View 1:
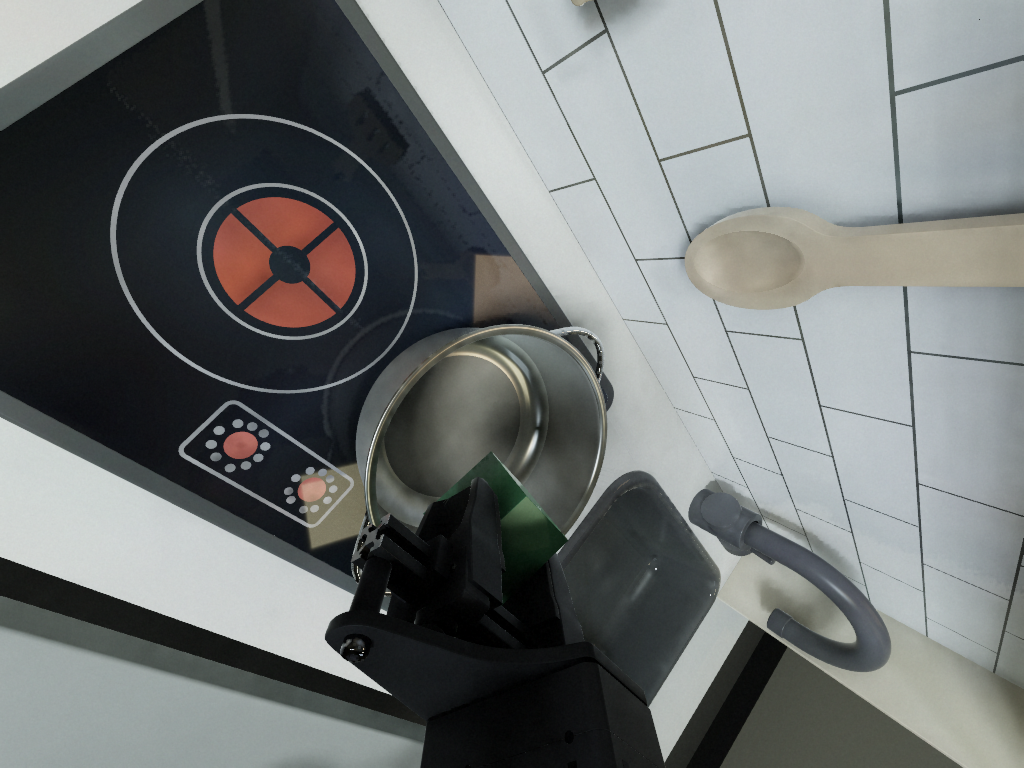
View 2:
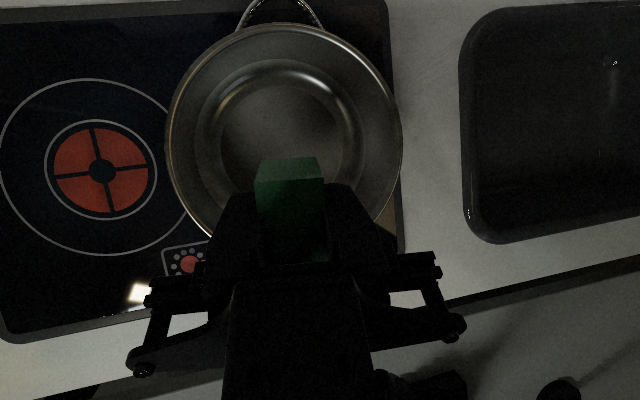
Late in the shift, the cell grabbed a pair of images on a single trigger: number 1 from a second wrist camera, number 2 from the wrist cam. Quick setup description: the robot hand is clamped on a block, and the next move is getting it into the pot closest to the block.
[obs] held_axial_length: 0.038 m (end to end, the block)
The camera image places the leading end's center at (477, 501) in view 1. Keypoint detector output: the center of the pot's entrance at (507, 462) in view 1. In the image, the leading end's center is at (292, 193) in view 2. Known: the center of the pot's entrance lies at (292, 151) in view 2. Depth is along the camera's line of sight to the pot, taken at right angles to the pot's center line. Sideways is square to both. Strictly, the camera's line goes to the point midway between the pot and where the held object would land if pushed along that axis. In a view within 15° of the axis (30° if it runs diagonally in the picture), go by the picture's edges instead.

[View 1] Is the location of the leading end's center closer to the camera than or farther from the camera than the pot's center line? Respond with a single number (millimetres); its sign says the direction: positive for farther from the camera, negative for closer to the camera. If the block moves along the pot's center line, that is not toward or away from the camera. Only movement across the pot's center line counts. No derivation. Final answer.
-5
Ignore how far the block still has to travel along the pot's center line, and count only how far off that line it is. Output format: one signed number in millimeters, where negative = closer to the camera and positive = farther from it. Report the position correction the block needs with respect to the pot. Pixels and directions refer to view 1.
5
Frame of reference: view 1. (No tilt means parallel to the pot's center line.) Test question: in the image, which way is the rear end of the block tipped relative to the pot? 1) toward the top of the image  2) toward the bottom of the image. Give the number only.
2
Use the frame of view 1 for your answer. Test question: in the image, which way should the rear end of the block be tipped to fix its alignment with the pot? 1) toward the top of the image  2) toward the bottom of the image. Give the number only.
1
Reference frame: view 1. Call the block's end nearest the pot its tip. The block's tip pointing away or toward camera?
away
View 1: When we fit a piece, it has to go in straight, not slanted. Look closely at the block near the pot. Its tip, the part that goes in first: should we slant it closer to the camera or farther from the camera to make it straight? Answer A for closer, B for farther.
A
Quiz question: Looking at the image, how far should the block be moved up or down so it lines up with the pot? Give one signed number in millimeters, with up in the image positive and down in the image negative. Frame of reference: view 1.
+20 mm
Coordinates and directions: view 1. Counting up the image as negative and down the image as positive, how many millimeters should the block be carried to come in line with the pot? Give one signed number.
-20 mm
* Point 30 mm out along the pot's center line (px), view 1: (547, 491)
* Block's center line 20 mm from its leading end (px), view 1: (491, 527)
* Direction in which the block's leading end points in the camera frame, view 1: [-0.35, -0.23, 0.91]
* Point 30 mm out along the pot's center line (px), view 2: (301, 153)
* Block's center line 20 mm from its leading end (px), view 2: (292, 208)
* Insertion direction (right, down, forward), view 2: [-0.20, -0.17, 0.96]
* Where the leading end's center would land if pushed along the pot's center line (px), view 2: (290, 191)
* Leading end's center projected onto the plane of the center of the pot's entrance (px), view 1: (470, 494)
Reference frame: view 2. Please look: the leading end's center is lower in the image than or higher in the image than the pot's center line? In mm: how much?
21 mm lower
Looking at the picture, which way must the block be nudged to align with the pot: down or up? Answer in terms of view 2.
Up
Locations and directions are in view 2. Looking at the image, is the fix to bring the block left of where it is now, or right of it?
The fix is to bring it right.
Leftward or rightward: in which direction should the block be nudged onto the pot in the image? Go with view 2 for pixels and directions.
Rightward
